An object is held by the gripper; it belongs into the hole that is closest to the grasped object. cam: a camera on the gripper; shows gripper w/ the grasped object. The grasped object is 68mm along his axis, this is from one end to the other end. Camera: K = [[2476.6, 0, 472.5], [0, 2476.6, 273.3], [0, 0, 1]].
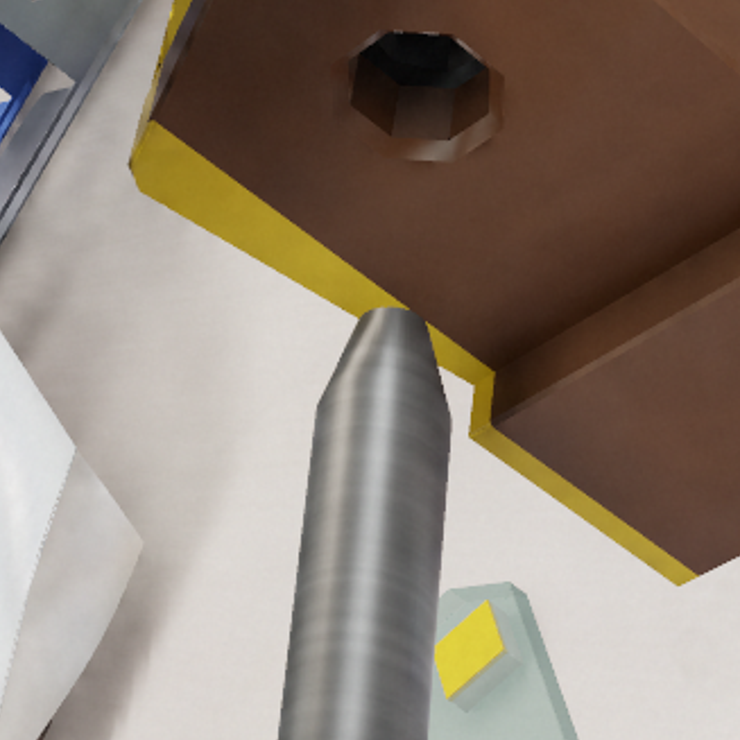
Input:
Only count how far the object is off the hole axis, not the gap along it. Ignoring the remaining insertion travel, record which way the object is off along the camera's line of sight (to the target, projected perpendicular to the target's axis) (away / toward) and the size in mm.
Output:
Away, 9 mm

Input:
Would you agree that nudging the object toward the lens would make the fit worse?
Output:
No

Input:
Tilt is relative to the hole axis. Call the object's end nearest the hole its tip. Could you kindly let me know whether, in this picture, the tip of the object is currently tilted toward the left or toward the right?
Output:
The tip is tilted toward the left.

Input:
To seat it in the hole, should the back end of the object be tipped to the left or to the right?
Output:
left

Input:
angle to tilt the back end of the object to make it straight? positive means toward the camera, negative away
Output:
+6°

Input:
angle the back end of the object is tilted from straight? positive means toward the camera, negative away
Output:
-6°

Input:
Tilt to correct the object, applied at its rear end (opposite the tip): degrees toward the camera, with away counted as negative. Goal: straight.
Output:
6°
